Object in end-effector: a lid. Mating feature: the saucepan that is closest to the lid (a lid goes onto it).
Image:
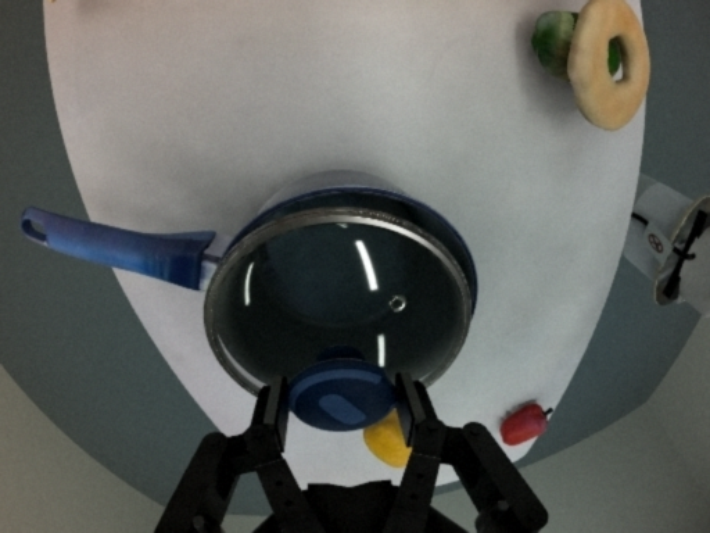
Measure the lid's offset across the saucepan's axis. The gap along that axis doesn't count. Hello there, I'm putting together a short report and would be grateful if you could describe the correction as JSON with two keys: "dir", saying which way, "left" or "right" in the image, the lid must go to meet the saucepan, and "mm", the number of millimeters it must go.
{"dir": "right", "mm": 7.4}

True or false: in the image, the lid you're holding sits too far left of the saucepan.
True

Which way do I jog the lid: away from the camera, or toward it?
toward

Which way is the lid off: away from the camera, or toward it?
away
